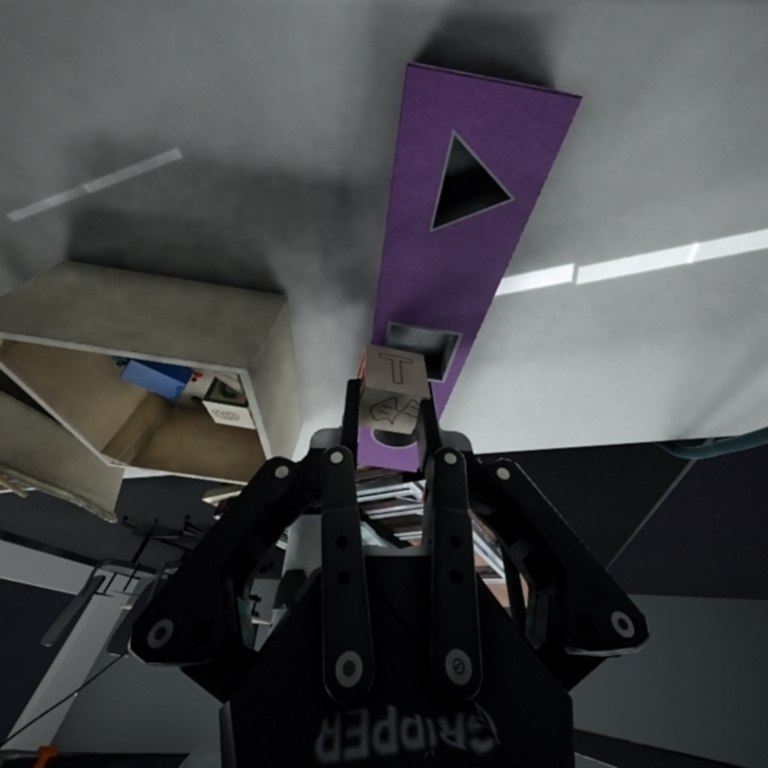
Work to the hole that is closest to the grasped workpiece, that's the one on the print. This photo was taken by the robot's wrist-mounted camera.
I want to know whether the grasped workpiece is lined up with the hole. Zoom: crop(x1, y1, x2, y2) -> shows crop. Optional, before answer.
crop(310, 270, 510, 470)
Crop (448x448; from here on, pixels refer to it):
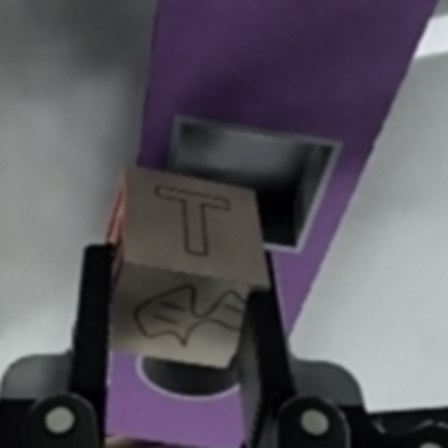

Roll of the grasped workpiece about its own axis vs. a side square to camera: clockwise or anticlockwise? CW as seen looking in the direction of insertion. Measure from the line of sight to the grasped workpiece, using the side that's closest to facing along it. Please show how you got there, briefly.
Across its leading end, its midline runs from (112, 210) to (234, 233)
Square to the camera, that would run from (111, 224) to (237, 220)
So it's rolled about 17° clockwise
=> clockwise

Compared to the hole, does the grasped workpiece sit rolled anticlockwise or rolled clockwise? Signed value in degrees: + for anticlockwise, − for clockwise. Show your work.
Across its leading end, its midline runs from (112, 210) to (234, 233)
Matched to the hole, that would run from (111, 216) to (236, 227)
So it's rolled about 8° clockwise
=> -8

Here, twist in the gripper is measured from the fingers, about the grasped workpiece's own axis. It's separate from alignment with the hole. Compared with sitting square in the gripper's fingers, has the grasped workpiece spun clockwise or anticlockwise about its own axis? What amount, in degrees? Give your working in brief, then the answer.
Across its leading end, its midline runs from (112, 210) to (234, 233)
Square in the fingers, that would run from (110, 220) to (237, 224)
So it's rolled about 12° clockwise
=> clockwise, 12 degrees

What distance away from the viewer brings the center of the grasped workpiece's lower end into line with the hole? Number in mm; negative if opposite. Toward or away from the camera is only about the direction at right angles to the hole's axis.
-2.0

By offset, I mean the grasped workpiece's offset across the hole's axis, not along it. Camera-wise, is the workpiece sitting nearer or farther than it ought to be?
farther

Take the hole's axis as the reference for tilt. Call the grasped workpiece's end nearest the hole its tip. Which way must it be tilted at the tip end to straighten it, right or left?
right

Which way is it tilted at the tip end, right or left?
left

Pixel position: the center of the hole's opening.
(243, 190)

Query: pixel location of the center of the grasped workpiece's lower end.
(174, 222)

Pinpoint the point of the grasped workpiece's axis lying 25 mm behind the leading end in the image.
(176, 303)

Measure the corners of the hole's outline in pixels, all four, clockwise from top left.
(182, 122), (335, 146), (295, 248), (163, 227)

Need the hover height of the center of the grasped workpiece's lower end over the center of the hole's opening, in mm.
10.9 mm

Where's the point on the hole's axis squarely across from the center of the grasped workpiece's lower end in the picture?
(242, 220)

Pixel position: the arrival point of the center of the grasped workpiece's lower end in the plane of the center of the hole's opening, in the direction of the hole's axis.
(177, 192)
